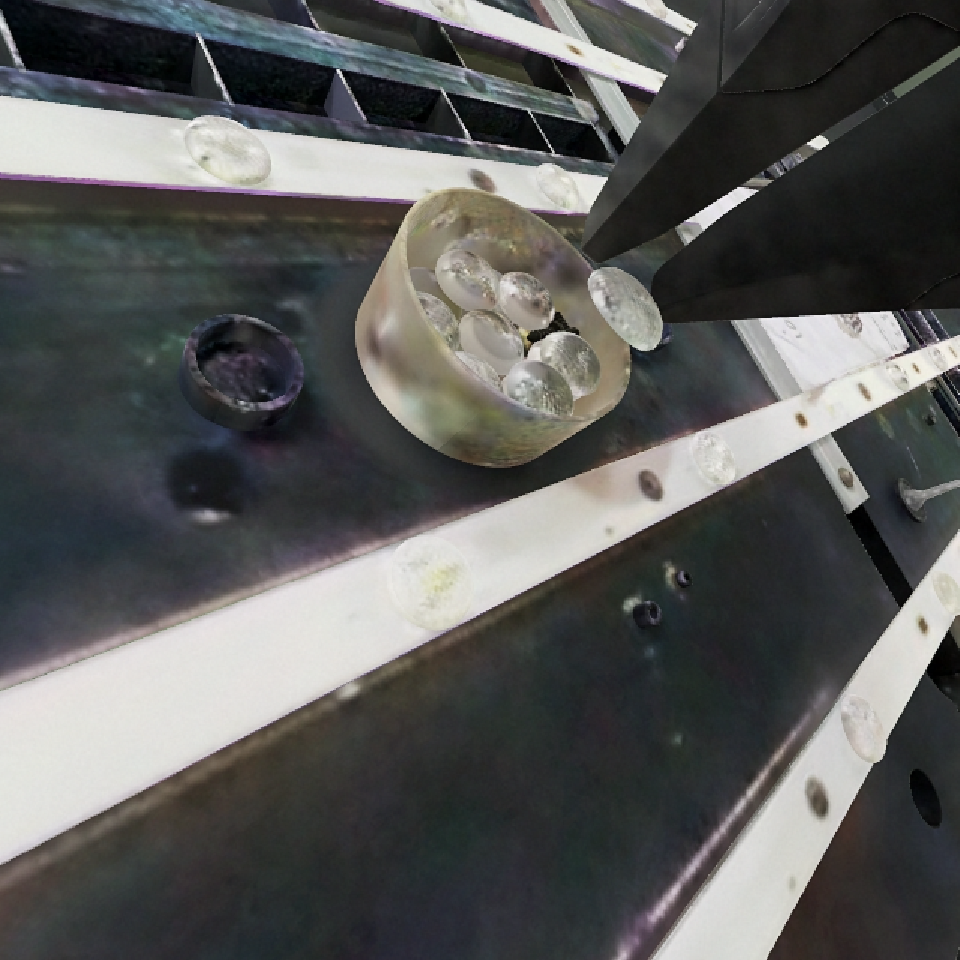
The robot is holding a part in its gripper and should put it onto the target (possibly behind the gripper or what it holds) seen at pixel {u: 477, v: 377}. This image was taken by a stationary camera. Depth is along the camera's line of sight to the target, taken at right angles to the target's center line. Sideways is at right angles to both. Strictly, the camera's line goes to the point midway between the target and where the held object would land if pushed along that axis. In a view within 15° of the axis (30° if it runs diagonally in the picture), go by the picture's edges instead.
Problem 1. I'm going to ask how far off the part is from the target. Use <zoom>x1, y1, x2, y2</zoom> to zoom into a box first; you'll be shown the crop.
<zoom>390, 200, 690, 500</zoom>
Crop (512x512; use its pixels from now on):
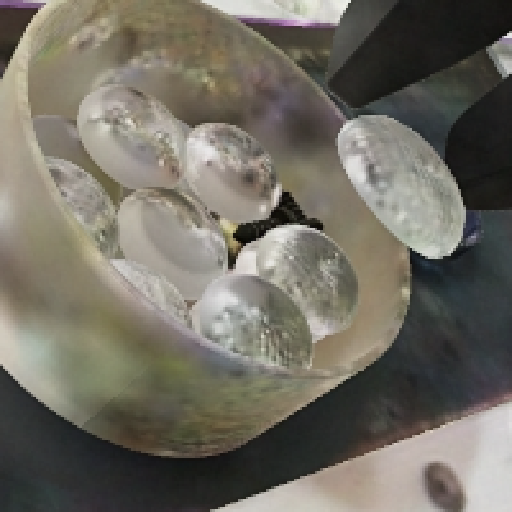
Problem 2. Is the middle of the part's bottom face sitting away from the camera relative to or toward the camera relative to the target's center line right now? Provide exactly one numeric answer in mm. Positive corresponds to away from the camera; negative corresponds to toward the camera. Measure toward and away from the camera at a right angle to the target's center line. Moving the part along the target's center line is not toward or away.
5
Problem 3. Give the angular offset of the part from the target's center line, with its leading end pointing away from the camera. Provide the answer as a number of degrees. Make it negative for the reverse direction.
-11
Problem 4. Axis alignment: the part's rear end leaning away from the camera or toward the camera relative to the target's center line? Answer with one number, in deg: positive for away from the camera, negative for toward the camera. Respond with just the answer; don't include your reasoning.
11
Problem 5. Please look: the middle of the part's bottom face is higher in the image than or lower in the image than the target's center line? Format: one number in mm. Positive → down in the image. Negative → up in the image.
9
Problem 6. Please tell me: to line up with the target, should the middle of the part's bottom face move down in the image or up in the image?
up
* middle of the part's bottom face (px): (392, 193)
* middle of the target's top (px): (150, 304)
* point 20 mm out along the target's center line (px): (257, 194)
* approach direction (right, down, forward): [-0.53, 0.41, 0.75]
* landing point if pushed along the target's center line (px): (223, 342)
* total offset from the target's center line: 10 mm
